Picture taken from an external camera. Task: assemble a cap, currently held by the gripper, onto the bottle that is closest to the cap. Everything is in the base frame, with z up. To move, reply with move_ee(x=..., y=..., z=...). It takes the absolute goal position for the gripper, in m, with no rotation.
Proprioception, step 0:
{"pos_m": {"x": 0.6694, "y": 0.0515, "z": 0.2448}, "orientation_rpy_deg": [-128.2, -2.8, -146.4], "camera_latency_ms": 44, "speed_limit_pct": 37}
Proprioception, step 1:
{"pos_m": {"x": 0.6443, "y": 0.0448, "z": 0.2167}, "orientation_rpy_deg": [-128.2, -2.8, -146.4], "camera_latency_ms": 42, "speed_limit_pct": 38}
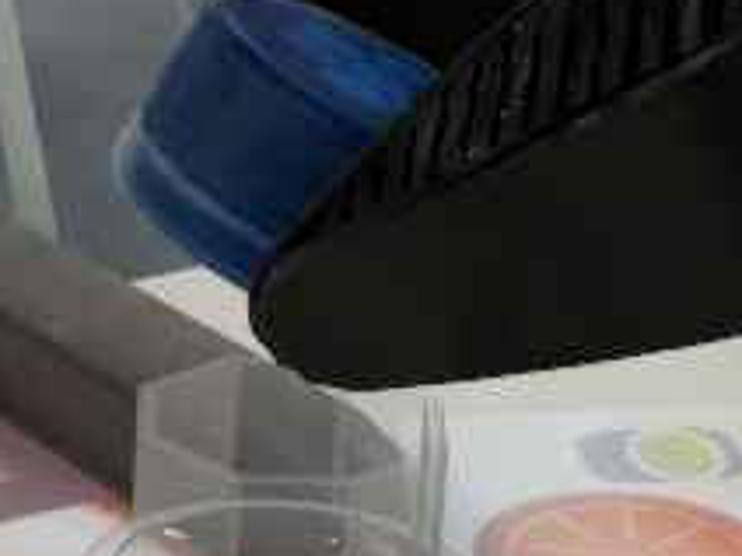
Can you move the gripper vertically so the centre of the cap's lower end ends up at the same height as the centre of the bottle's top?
move_ee(x=0.6443, y=0.0448, z=0.2091)

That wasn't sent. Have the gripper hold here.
move_ee(x=0.6443, y=0.0448, z=0.2167)

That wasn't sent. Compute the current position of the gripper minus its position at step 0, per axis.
{"x": -0.0251, "y": -0.0067, "z": -0.0281}
